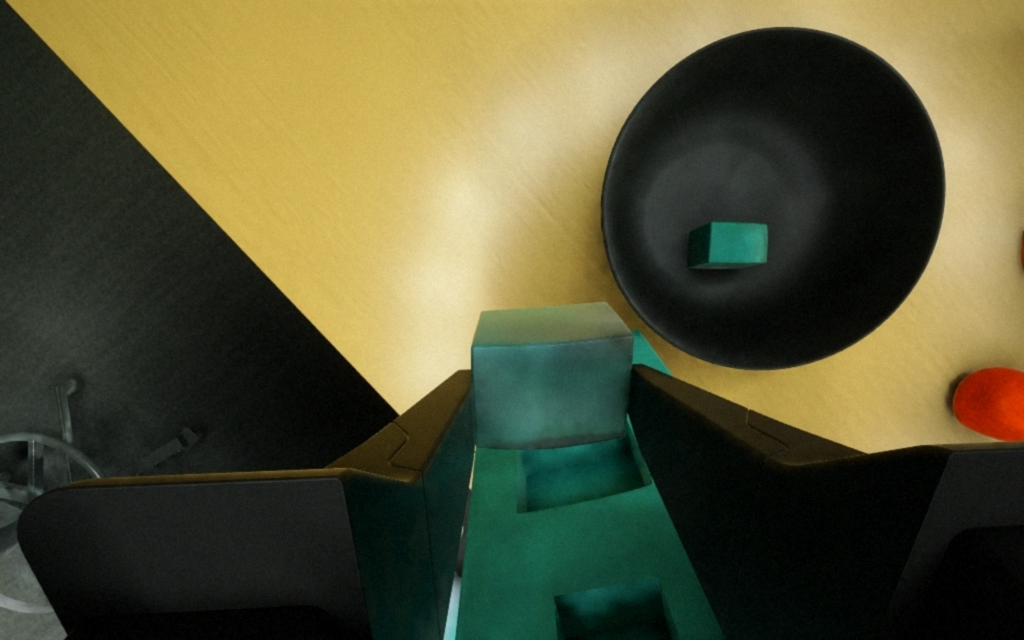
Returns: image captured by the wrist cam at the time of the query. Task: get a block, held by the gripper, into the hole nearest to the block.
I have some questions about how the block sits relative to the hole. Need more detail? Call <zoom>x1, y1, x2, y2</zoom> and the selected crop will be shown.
<zoom>380, 180, 840, 640</zoom>
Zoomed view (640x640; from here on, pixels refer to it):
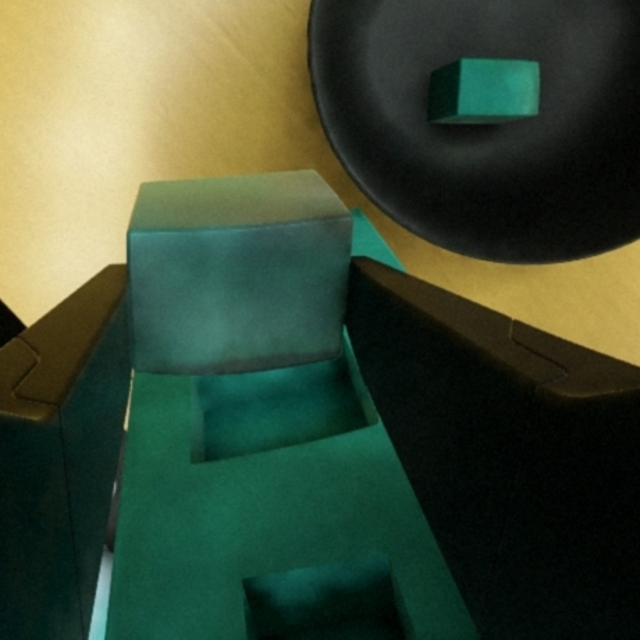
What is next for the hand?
Swing the block's back end 12° left and 2° to the near side, pivoting on its leading end. Move the block 6 mm right and 21 mm to the far side. Then slide it straight in.
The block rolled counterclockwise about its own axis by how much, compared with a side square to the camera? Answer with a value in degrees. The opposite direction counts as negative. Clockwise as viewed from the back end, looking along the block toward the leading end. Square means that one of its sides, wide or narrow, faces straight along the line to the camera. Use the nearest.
5
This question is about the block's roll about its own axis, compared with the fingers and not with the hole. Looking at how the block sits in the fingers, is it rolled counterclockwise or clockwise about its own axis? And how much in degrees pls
Clockwise, 1°
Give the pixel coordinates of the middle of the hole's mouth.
(274, 391)
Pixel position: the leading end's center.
(231, 330)
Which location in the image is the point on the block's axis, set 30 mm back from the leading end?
(229, 195)
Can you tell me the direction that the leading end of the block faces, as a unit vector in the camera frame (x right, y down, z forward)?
[0.04, 0.95, 0.31]
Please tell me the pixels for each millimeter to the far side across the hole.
2.6
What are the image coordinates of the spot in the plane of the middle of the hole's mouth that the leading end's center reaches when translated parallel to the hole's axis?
(263, 457)
